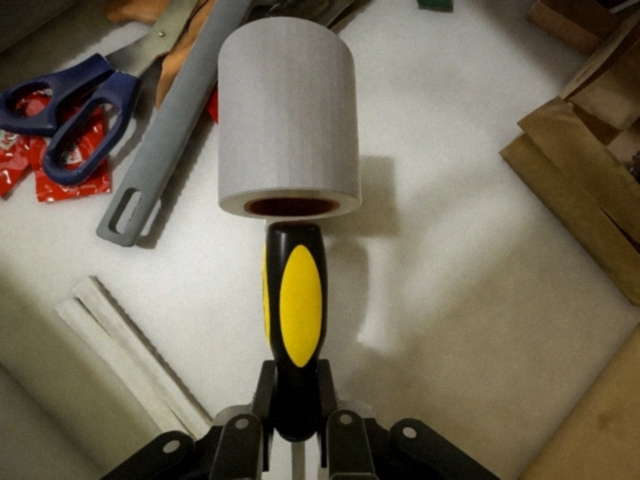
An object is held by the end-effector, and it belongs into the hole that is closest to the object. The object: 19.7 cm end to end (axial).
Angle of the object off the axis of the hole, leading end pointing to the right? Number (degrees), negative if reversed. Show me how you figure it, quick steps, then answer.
Leading end at (293, 221)
50 mm back along its center line: (296, 334)
If it were straight, that would be at (297, 347)
The difference has a component of 0.7 px to the left
At about 2.42 px/mm, that's 0.7 / 2.42 = 0.3 mm
Its rear end leans asin(0.3 / 50) = 0° that way
Answer: 0

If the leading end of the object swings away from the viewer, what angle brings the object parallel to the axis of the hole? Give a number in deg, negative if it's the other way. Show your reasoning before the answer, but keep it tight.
If it were straight, the object would be seen about 80° from end-on
It's seen about 96° from end-on
Its rear end leans 96 - 80 = 16° away from the viewer, so its leading end points toward the viewer
Answer: 16

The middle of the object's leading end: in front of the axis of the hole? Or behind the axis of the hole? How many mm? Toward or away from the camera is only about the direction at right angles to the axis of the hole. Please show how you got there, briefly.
Leading end at (293, 221), hole at (291, 208)
Gap along the axis ≈ 3.5 mm
Pushed straight in, it lands at (293, 212)
Its miss has a component of 4.2 px away from the viewer
Scale that way ≈ 0.52 px/mm
Offset = 4.2 / 0.52 = 8.1 mm
Answer: 8.1 mm behind

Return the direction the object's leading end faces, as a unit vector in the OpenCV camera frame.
[0.00, -0.99, -0.17]

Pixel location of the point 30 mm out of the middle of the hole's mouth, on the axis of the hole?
(293, 288)

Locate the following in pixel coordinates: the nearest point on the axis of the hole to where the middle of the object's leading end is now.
(292, 217)

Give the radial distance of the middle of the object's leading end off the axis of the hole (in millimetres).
8.1
